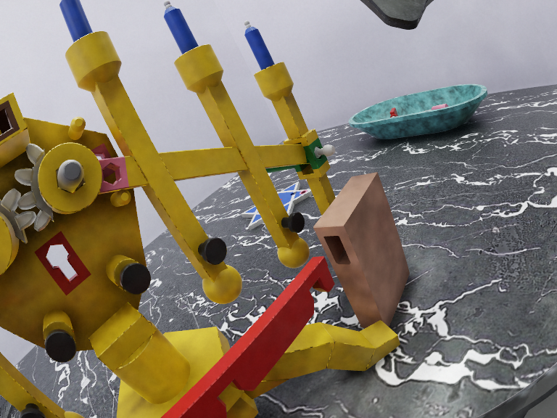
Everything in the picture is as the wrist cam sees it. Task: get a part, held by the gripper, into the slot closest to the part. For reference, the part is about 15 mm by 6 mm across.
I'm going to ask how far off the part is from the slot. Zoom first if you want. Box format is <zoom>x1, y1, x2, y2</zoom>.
<zoom>230, 190, 410, 370</zoom>
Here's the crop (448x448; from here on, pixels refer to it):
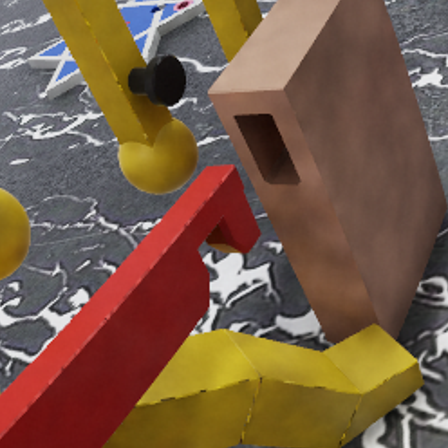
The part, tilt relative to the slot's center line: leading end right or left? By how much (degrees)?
Right, 3°
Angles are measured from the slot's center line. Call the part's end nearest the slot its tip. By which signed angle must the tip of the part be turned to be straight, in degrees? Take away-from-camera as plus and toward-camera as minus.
-7°
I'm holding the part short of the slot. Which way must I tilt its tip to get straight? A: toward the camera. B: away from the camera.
A
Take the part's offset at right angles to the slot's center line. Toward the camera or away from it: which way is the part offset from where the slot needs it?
Toward
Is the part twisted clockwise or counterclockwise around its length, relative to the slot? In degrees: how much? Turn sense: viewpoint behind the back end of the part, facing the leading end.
Counterclockwise, 2°
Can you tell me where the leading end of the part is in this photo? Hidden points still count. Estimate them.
(236, 200)
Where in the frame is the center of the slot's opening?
(268, 150)
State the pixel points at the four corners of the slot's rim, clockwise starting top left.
(232, 115), (271, 113), (303, 185), (266, 184)
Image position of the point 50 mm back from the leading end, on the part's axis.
(55, 422)
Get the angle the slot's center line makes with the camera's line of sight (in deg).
50°
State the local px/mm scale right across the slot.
5.3
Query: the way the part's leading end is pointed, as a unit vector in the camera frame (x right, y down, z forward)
[0.56, -0.45, 0.69]
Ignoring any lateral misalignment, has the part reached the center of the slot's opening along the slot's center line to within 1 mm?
No
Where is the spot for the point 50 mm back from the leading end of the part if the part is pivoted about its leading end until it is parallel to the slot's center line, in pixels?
(65, 443)
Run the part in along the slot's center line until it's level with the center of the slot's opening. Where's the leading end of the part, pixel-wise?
(275, 140)
